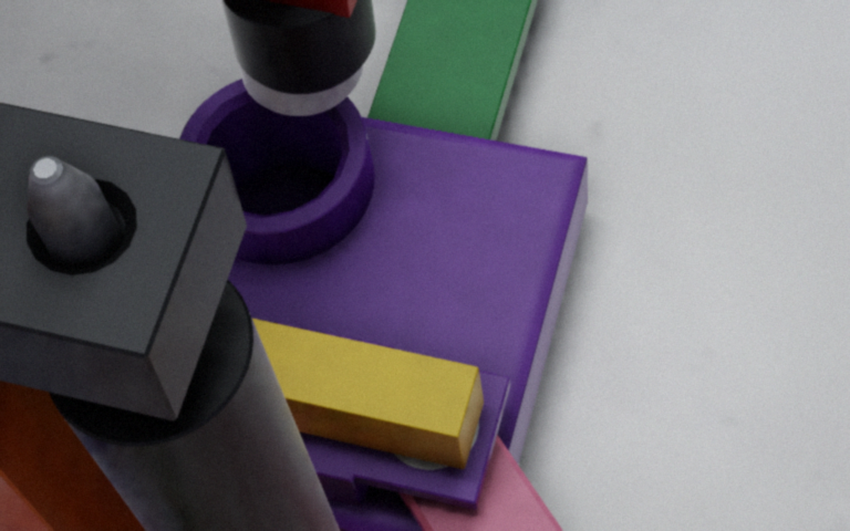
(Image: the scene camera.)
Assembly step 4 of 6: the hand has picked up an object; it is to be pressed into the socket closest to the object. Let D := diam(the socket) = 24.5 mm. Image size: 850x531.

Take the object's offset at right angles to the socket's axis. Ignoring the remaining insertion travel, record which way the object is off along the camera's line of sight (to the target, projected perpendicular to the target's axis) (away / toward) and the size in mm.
Away, 7 mm
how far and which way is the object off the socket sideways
9 mm right
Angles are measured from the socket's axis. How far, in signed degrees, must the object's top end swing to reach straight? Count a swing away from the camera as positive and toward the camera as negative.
-3°
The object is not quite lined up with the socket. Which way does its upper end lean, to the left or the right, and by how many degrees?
To the right, 3°
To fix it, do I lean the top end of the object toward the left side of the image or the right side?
Left side
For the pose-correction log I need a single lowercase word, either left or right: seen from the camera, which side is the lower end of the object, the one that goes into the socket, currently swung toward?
left
